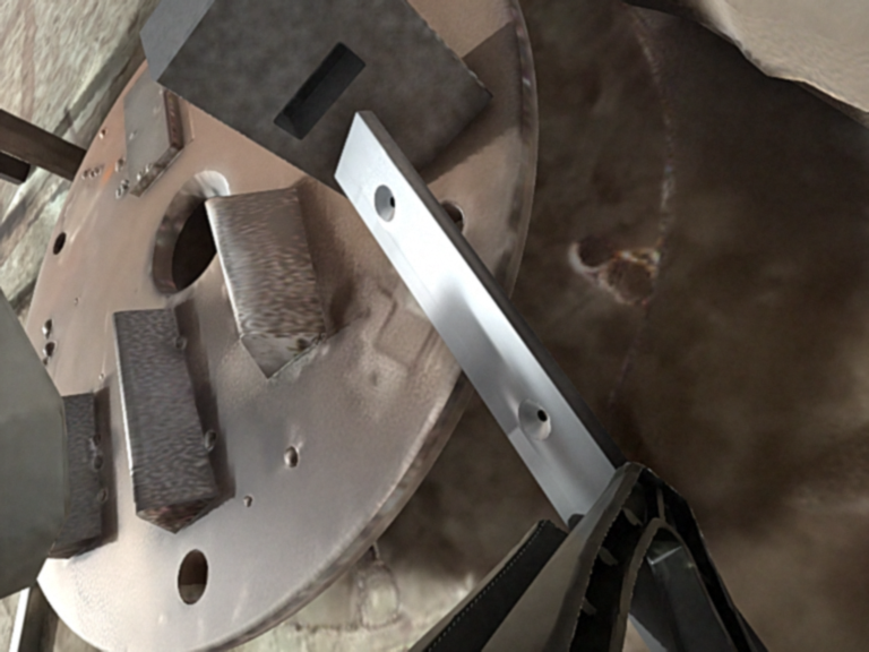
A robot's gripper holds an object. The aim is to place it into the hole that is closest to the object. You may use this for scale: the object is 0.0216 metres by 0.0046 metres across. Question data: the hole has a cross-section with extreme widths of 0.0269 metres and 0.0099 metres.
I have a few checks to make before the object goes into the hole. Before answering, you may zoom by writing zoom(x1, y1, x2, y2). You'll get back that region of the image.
zoom(160, 0, 600, 440)
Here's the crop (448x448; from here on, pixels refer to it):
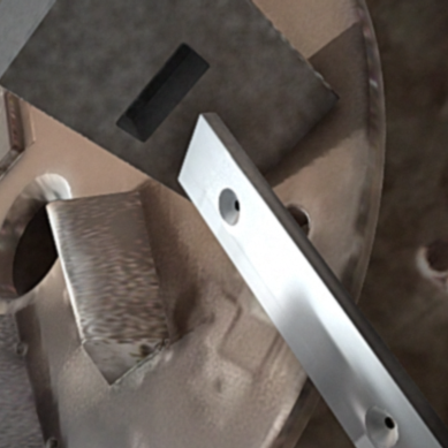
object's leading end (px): (195, 146)
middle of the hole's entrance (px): (162, 94)
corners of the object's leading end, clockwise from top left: (199, 111), (215, 111), (191, 177), (176, 179)
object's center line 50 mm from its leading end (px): (300, 297)
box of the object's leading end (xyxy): [176, 111, 215, 179]
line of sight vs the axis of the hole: 32.6°
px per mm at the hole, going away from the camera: 3.6
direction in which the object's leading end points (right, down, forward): [-0.52, -0.78, 0.34]

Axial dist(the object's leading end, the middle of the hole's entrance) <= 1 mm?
no
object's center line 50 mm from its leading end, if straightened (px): (272, 280)
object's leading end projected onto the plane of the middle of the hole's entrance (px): (180, 120)
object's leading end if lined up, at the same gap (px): (177, 121)

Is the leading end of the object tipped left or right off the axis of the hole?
left

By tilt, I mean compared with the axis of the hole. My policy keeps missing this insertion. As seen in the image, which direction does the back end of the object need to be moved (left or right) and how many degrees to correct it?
Left, 4.3 degrees

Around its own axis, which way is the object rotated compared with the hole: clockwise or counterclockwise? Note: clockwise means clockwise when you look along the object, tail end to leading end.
counterclockwise

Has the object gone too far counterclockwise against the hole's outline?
Yes

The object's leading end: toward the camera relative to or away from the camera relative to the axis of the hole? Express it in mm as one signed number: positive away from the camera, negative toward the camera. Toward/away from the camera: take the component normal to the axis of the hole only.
9

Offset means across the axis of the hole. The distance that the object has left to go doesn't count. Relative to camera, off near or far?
Far

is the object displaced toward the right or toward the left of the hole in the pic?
toward the right

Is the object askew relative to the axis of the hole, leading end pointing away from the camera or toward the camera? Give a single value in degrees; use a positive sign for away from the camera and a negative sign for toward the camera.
-14.4

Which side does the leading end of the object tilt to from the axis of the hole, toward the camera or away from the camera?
toward
